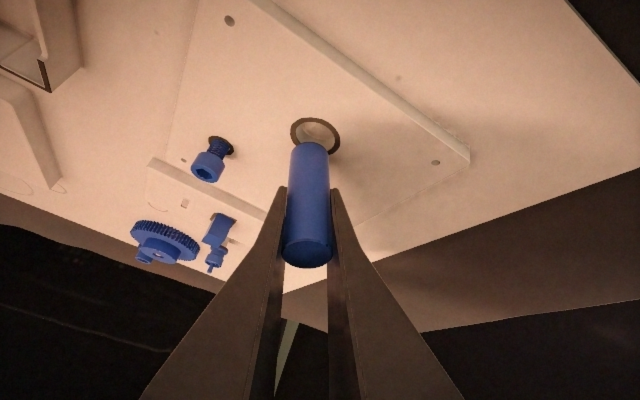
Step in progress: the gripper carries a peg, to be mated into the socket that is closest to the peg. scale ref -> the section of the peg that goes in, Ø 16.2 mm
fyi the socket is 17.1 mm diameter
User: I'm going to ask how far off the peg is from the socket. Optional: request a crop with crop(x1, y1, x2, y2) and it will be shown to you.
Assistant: crop(210, 90, 400, 280)
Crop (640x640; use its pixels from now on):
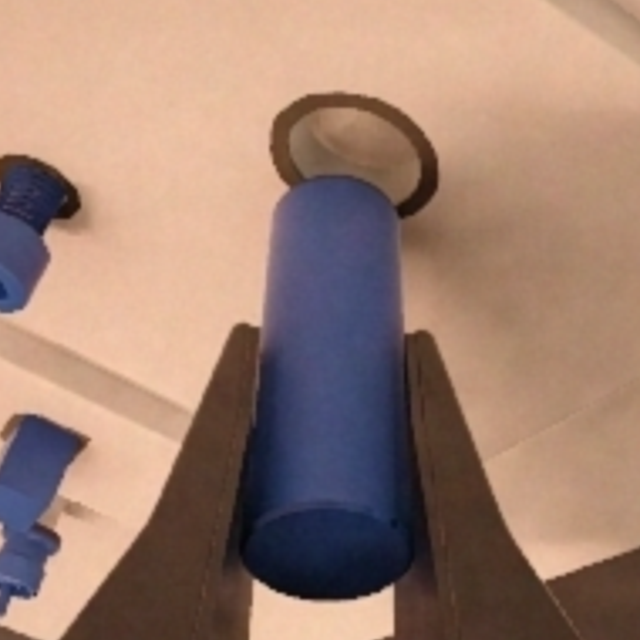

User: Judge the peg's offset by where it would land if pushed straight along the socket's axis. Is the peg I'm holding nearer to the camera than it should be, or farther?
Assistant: It's farther than it should be.

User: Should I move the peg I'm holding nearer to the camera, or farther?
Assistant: I should move it nearer.

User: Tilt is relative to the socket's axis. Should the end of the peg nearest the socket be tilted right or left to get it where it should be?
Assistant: right

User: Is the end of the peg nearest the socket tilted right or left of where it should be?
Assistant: left

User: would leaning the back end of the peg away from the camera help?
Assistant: yes

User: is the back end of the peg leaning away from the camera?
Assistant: no

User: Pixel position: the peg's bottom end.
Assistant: [335, 225]

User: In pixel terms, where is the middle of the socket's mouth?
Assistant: [353, 161]

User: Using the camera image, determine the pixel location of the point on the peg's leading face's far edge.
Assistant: [321, 273]

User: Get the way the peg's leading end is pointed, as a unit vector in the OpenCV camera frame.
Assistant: [-0.01, -0.72, 0.70]

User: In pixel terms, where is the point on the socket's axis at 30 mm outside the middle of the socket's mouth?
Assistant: [288, 353]

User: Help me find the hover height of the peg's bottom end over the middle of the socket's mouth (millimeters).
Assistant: 5.9

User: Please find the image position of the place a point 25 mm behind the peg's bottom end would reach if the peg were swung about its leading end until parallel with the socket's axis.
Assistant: [280, 386]

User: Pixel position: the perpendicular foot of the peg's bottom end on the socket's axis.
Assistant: [341, 195]

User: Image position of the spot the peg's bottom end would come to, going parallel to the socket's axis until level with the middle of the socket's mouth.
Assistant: [346, 191]
